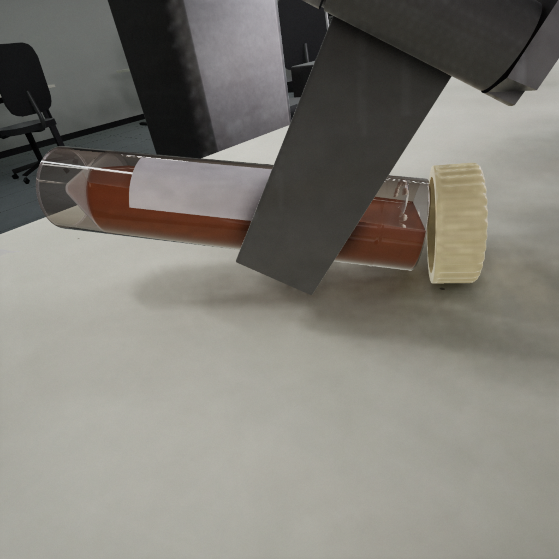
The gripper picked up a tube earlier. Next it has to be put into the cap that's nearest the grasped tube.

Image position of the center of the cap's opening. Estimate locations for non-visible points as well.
[431, 225]
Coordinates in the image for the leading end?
[417, 225]
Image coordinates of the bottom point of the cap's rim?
[430, 273]
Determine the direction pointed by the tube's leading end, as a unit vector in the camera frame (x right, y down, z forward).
[0.98, 0.13, -0.12]
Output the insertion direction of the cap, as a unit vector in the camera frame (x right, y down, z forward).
[0.95, 0.00, -0.30]
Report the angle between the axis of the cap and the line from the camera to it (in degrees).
85°
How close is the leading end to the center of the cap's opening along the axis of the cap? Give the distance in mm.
4 mm
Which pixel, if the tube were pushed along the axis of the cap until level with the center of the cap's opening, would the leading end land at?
[431, 224]
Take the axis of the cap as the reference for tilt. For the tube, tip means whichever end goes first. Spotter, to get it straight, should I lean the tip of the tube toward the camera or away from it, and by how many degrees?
Toward the camera, 9°
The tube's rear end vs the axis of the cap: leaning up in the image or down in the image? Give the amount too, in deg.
Up, 9°
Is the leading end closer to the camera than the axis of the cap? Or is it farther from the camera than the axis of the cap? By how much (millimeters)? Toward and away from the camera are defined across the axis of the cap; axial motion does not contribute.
Unclear from this view: probably between 7 mm closer and 8 mm farther. I'd look again from closer, or from another side.
